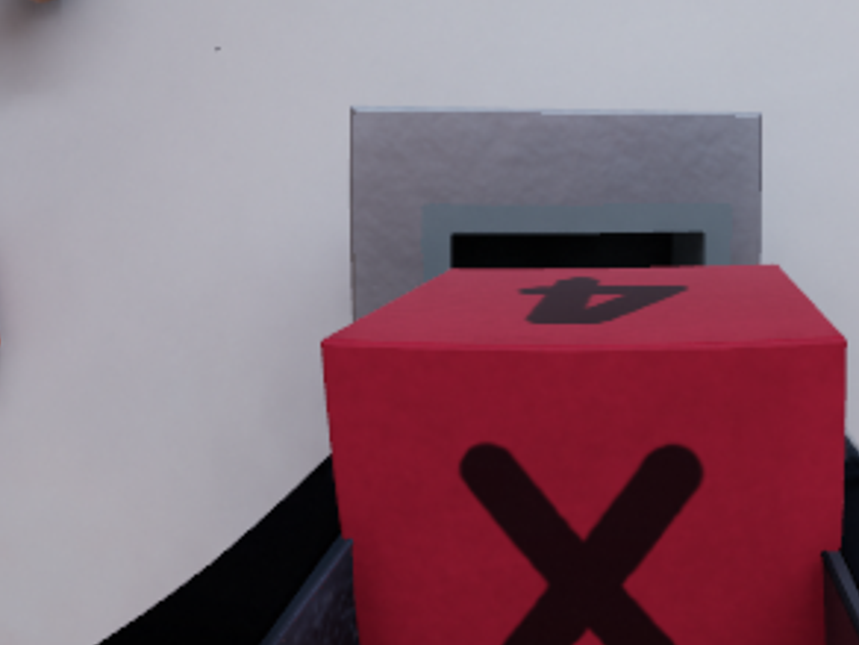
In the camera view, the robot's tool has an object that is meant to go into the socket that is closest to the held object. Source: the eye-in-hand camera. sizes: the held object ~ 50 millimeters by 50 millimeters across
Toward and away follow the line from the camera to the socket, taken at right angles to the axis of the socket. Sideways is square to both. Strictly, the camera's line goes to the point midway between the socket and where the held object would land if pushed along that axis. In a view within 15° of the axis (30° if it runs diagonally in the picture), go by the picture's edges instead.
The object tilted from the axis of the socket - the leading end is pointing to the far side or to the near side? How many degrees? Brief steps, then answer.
Leading end at x=616, y=426
50 mm back along its center line: x=585, y=585
If it were straight, that would be at x=712, y=580
The difference has a component of 50.7 px to the near side
At about 8.35 px/mm, that's 50.7 / 8.35 = 6.1 mm
Its tail end leans asin(6.1 / 50) = 7° that way, so its leading end points to the far side
Final answer: 7° to the far side
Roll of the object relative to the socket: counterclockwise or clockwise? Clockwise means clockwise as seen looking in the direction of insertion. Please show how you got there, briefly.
Across its leading end, its midline runs from x=458, y=423 to x=779, y=421
Matched to the socket, that would run from x=457, y=419 to x=779, y=426
So it's rolled about 2° counterclockwise
Final answer: Counterclockwise
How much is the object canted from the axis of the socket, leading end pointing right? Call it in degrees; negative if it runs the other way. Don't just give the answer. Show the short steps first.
Leading end at x=616, y=426
50 mm back along its center line: x=585, y=585
If it were straight, that would be at x=712, y=580
The difference has a component of 109.2 px left
At about 10.05 px/mm, that's 109.2 / 10.05 = 10.9 mm
Its tail end leans asin(10.9 / 50) = 13° that way, so its leading end points right
Final answer: 13
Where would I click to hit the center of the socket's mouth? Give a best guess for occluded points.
x=580, y=358
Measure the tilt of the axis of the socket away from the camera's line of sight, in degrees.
17
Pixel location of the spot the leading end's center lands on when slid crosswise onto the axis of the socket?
x=620, y=424
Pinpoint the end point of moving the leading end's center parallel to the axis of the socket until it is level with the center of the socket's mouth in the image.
x=577, y=360
